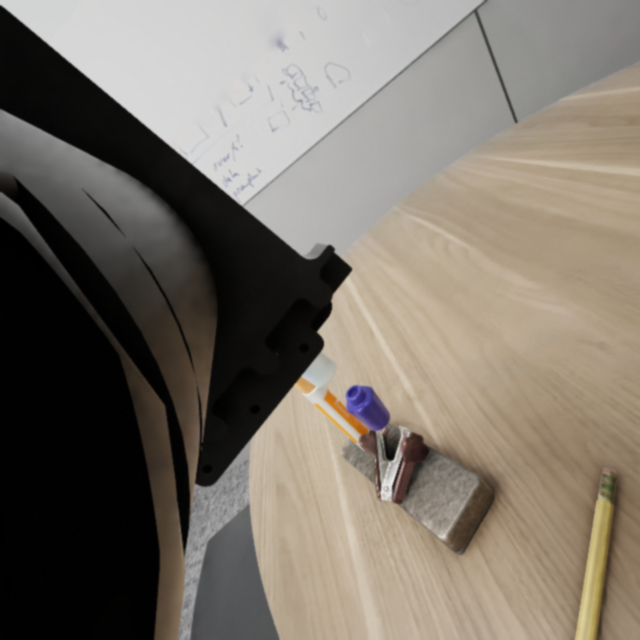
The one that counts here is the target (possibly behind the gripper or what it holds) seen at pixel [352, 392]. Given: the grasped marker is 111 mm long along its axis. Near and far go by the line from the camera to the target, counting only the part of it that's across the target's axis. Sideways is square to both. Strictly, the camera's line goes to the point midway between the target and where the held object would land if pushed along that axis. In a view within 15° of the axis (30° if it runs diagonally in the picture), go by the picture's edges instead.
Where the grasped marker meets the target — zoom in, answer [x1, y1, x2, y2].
[290, 330, 390, 430]
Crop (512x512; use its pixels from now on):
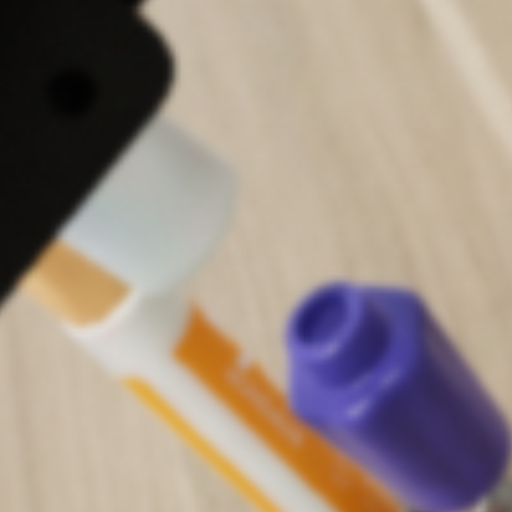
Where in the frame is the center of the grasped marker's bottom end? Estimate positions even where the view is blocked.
[184, 225]
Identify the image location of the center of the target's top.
[321, 318]
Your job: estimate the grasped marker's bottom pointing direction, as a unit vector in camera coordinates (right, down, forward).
[0.73, 0.56, 0.40]
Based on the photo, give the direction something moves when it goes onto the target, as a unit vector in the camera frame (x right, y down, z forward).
[0.59, 0.67, 0.45]
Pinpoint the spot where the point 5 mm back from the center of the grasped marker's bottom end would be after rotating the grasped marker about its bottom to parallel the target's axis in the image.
[158, 198]
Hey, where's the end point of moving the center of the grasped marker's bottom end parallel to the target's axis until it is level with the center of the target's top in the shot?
[271, 313]
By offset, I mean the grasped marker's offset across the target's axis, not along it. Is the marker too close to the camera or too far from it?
Too far
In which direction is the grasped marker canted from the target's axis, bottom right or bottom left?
Right
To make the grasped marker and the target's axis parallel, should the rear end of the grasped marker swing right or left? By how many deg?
Right, 10°
